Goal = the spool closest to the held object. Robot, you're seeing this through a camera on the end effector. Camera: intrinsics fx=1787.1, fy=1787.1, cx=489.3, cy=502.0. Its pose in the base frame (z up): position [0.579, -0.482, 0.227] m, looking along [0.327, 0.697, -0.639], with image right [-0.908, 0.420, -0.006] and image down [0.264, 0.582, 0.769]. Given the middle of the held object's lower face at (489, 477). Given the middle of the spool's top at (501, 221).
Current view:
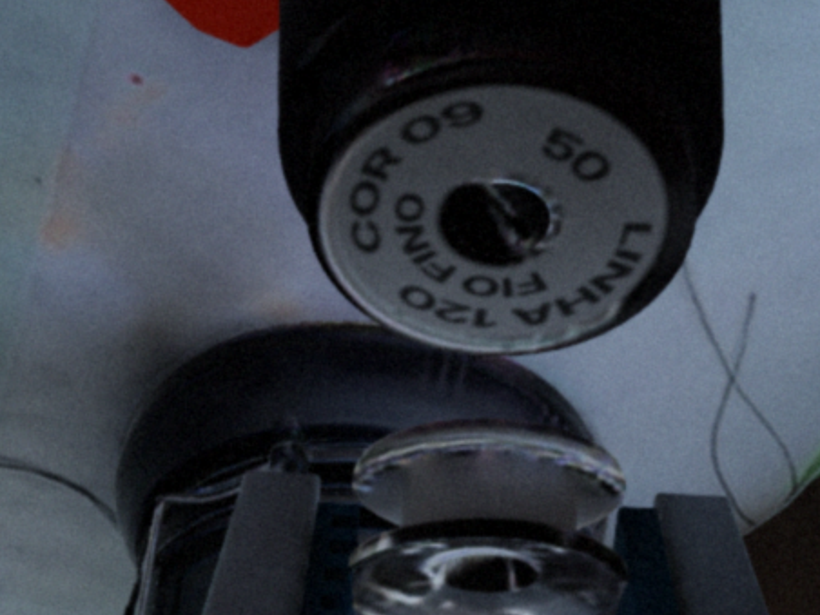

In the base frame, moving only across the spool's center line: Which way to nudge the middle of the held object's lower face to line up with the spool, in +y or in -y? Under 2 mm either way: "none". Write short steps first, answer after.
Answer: Move right ≈ 0.8 mm, along [-0.91, 0.42, 0.00]
Move away from the camera ≈ -7.8 mm, along [0.42, 0.91, 0.00]
y: 0.8 × 0.42 + -7.8 × 0.91 = -6.8 mm
=> -y

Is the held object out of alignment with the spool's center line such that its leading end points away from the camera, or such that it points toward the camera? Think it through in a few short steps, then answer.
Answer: If it were straight, the held object would be seen about 50° from end-on
It's seen about 65° from end-on
Its rear end leans 65 - 50 = 15° away from the camera, so its leading end points toward the camera
=> Toward

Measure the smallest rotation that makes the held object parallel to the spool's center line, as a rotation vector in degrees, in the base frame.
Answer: [14, -7, 0]

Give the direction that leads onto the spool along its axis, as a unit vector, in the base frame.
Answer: [0.00, 0.00, -1.00]

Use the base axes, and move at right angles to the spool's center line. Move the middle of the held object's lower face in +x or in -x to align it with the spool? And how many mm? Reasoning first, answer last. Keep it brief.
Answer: Move right ≈ 0.8 mm, along [-0.91, 0.42, 0.00]
Move away from the camera ≈ -7.8 mm, along [0.42, 0.91, 0.00]
x: 0.8 × -0.91 + -7.8 × 0.42 = -4.0 mm
=> -x, 4.0 mm

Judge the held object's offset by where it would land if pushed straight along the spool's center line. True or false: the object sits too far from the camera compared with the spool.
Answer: True

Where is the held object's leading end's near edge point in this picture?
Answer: (488, 416)

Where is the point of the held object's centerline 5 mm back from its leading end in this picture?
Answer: (487, 537)

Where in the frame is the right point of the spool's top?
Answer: (697, 222)

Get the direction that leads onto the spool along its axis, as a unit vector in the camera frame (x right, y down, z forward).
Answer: [0.01, -0.77, 0.64]

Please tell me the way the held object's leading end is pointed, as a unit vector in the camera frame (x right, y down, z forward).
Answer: [0.02, -0.91, 0.41]

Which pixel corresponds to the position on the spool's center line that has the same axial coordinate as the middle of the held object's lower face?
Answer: (500, 409)

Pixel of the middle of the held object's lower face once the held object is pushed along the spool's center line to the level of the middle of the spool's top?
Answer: (490, 290)

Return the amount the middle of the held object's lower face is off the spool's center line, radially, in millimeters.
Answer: 7.8 mm
